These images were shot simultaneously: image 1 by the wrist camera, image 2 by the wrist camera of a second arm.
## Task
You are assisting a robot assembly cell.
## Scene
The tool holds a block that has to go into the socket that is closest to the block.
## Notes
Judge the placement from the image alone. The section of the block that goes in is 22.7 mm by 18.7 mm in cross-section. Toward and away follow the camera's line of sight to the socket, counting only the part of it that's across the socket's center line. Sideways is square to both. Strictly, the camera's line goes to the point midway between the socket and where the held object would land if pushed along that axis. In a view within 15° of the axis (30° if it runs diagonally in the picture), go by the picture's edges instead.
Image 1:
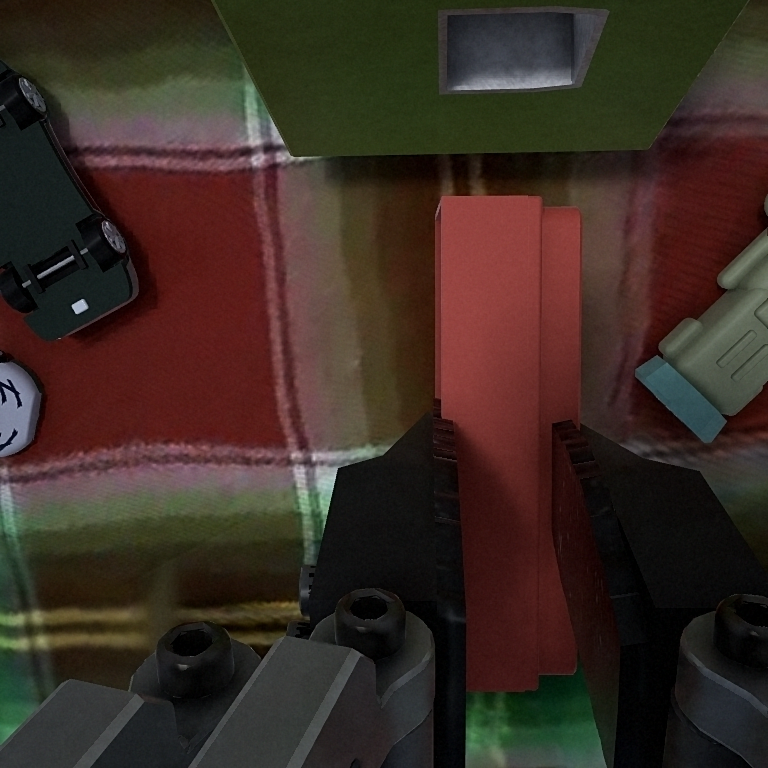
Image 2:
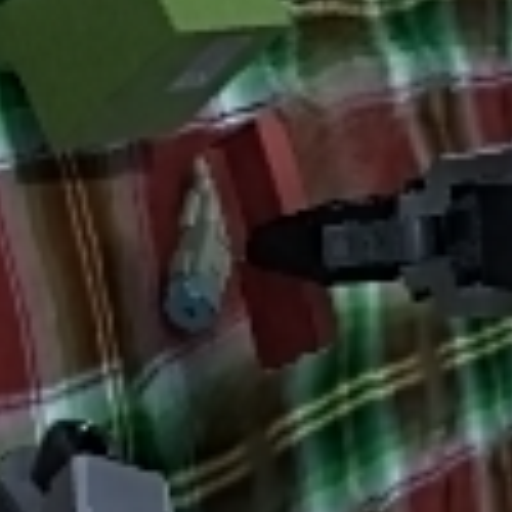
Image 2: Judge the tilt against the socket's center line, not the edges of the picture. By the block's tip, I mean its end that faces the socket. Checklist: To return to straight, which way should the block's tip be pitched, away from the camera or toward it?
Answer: The tip should be pitched 4° away from the camera.
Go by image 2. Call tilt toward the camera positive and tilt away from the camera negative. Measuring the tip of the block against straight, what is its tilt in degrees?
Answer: +4°
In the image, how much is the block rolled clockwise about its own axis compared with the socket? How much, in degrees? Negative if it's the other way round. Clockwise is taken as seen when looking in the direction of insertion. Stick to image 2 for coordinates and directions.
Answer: +3
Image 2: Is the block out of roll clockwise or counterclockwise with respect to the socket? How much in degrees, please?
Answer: Clockwise, 3°
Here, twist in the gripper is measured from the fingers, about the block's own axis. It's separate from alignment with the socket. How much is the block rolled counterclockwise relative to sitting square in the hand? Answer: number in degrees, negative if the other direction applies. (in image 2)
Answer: -2
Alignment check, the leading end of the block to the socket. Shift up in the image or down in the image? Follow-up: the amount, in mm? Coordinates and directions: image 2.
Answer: Down, 0.2 mm
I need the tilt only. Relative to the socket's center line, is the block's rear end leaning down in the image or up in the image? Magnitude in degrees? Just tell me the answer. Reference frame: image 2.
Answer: Down, 8°
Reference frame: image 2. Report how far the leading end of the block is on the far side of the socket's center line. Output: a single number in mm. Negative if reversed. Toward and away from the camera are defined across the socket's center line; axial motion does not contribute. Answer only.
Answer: -2.6
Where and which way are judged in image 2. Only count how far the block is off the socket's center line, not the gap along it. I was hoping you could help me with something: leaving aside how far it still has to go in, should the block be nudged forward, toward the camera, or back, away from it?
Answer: back
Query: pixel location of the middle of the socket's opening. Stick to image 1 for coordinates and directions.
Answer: [515, 54]
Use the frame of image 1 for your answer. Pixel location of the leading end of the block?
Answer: [503, 206]
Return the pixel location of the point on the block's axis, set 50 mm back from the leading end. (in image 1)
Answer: [500, 549]
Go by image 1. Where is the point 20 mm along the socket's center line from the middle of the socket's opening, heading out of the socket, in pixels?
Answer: [517, 187]
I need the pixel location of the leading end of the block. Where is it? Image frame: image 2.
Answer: [242, 130]
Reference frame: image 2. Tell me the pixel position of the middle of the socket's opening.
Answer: [210, 63]
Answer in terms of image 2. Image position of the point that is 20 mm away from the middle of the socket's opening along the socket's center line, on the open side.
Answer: [238, 123]
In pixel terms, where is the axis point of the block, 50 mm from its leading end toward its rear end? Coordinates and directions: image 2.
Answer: [290, 299]
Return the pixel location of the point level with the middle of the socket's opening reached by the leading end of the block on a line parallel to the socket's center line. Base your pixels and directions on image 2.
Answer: [209, 61]
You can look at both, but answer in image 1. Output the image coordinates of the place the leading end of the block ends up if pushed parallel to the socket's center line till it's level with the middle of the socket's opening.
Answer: [501, 50]
